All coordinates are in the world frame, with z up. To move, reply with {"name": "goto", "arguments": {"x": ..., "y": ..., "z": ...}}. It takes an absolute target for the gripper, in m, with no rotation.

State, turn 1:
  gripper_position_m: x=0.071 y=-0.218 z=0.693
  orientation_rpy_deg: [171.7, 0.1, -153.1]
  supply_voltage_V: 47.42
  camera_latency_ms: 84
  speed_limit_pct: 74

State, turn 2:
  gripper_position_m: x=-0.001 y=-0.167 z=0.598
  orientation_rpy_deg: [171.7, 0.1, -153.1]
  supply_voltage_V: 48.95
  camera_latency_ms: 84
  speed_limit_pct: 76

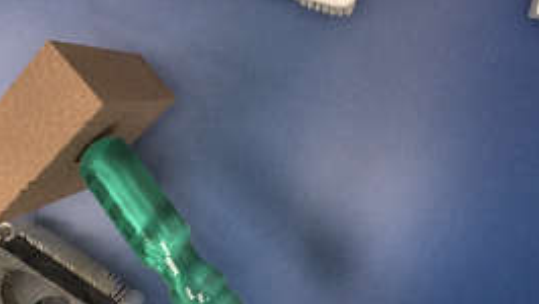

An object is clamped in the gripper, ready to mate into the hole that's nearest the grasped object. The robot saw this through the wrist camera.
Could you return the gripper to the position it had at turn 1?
{"name": "goto", "arguments": {"x": 0.071, "y": -0.218, "z": 0.693}}
